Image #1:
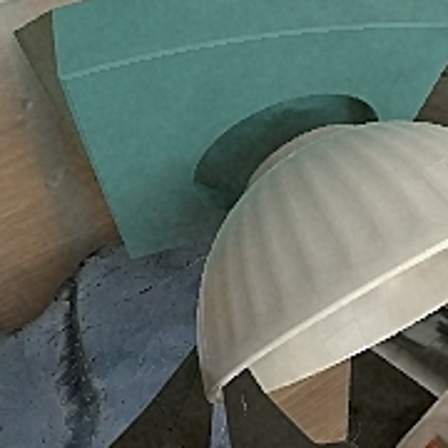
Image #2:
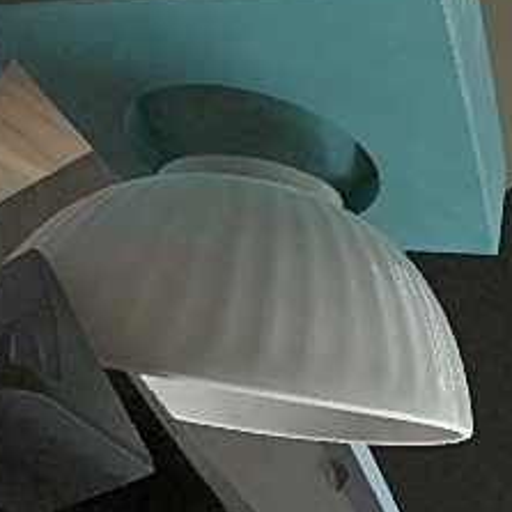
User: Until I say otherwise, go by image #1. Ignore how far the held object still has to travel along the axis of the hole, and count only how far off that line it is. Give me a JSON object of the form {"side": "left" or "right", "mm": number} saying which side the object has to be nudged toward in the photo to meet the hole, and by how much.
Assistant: {"side": "left", "mm": 4.9}

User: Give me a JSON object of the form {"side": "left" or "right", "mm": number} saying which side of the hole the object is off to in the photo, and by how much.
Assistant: {"side": "right", "mm": 4.9}

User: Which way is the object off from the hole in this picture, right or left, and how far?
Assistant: Right, 4.9 mm

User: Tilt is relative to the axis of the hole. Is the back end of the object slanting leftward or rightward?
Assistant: It slants rightward.

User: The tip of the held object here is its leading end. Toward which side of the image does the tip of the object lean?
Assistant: Left
